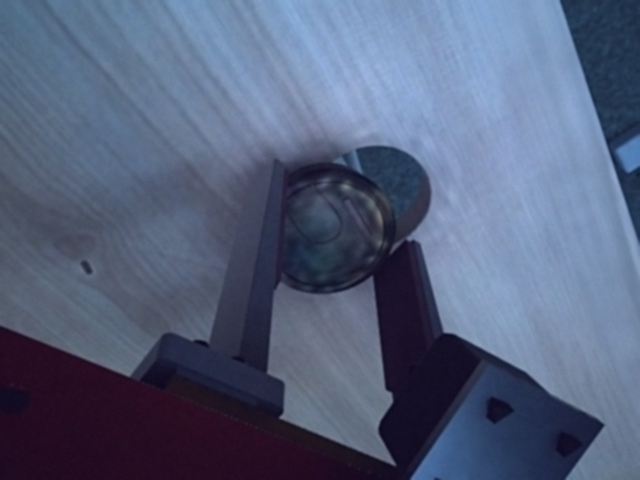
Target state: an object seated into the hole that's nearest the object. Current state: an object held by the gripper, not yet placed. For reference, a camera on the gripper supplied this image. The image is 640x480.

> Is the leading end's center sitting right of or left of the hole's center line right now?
Left

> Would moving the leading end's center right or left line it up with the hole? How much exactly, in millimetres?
19 mm right

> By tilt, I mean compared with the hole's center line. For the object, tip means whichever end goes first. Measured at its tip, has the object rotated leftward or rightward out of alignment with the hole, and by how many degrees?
Leftward, 4°

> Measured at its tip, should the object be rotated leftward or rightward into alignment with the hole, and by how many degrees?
Rightward, 4°

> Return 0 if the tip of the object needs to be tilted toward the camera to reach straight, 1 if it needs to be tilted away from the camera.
0

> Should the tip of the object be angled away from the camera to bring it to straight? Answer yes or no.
no

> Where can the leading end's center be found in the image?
(323, 216)

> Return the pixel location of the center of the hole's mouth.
(372, 200)

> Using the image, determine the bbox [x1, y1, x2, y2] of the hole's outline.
[313, 146, 430, 249]

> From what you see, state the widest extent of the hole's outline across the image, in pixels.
120

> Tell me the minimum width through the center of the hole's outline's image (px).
102

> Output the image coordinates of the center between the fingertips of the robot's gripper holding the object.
(334, 224)

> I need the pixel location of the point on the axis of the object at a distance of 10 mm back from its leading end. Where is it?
(326, 228)

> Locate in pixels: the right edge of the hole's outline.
(431, 187)

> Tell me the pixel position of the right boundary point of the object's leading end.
(379, 201)

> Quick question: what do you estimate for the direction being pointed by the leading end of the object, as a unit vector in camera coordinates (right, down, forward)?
[-0.13, -0.47, 0.87]

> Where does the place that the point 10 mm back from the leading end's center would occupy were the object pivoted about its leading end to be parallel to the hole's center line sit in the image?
(325, 231)

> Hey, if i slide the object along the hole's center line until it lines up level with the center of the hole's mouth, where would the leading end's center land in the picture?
(321, 207)
